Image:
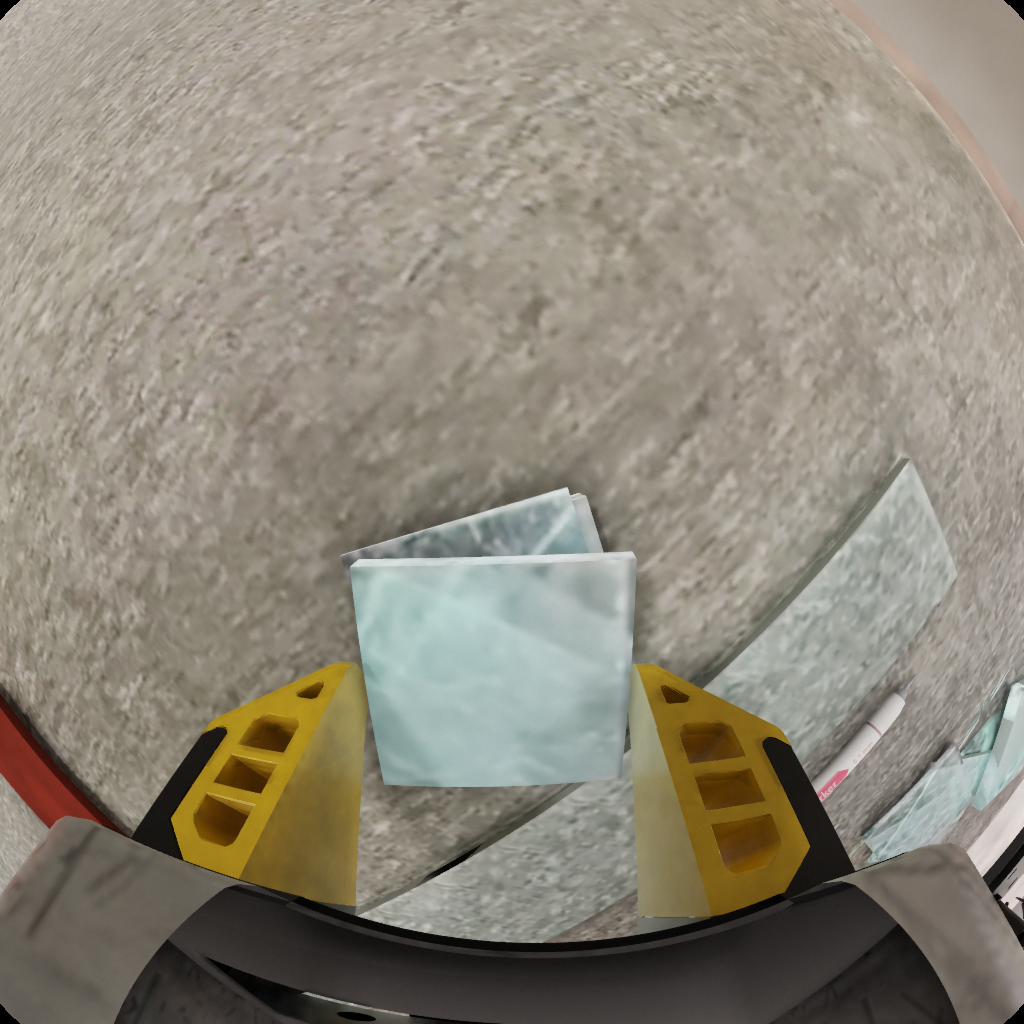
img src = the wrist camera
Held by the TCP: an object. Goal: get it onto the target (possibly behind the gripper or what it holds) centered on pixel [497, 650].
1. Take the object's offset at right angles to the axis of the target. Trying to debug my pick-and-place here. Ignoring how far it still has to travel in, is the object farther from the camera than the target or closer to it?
Farther

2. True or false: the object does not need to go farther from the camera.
True

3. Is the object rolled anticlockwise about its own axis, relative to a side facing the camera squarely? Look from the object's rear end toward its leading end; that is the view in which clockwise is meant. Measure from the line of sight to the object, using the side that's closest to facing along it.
Yes

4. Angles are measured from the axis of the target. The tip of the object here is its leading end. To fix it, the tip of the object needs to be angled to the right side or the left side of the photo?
It needs to be angled to the left side.

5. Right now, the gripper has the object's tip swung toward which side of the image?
Right

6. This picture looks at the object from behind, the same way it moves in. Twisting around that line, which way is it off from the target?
Clockwise.

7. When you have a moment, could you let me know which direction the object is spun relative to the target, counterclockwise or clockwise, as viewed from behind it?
Clockwise

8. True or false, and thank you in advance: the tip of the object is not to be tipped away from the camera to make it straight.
False

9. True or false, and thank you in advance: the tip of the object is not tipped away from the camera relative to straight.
True

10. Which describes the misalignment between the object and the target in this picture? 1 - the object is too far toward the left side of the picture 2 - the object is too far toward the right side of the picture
1

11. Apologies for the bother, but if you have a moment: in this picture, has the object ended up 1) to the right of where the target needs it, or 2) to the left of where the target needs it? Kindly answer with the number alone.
2
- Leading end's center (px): [495, 681]
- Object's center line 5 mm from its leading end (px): [493, 691]
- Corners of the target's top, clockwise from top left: [337, 555], [576, 482], [639, 724], [430, 783]
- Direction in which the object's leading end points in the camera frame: [0.05, -0.20, 0.98]
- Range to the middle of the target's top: 13.4 cm
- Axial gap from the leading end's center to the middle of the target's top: 0.0117 m
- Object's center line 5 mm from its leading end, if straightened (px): [496, 689]
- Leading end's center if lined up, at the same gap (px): [498, 667]
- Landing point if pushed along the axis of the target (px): [494, 663]
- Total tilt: 8°
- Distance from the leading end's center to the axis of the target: 0.0038 m
